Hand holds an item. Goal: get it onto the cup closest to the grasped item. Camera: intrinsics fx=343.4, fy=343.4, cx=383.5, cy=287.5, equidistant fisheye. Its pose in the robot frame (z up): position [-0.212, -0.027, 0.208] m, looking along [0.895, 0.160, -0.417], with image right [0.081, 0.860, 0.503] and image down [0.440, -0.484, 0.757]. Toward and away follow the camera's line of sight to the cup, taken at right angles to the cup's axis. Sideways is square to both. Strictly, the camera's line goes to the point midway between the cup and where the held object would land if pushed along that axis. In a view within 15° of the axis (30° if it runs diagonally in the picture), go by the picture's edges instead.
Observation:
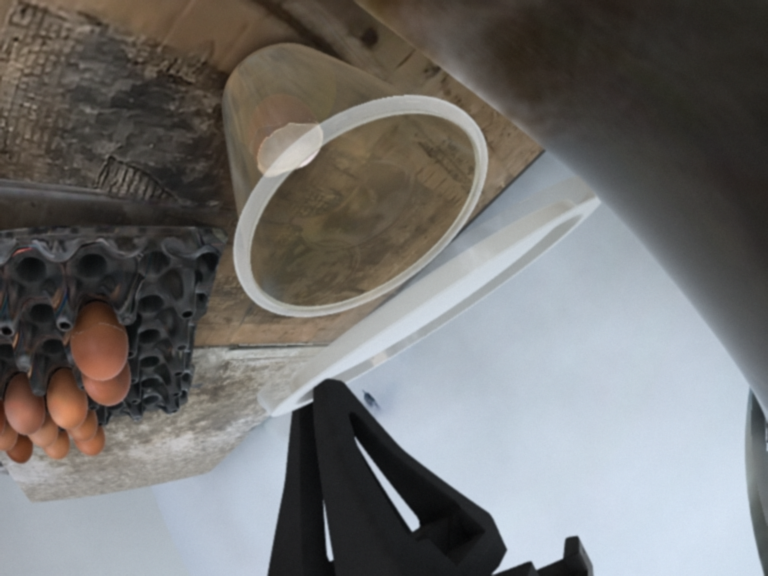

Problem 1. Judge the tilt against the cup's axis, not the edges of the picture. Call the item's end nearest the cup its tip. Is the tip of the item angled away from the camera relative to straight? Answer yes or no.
no

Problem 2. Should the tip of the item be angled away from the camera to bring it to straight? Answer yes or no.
yes

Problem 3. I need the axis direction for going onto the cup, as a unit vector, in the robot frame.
[0.00, 0.00, -1.00]

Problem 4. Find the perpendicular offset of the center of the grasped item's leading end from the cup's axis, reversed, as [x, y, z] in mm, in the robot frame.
[13.4, 2.3, 0.0]

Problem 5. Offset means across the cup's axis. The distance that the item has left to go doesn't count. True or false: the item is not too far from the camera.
True

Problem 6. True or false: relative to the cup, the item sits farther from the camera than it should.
False

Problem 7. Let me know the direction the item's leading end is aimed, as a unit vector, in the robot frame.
[-0.21, -0.02, -0.98]

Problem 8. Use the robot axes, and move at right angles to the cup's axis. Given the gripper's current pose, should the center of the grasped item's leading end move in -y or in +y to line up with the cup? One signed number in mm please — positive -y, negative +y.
-2.3
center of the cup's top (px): [378, 231]
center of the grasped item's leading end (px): [435, 302]
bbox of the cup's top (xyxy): [236, 101, 489, 318]
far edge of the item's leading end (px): [442, 312]
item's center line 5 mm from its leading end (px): [444, 316]
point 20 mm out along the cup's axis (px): [406, 269]
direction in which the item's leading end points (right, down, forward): [-0.52, -0.82, 0.22]
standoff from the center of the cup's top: 40.5 mm
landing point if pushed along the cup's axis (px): [368, 212]
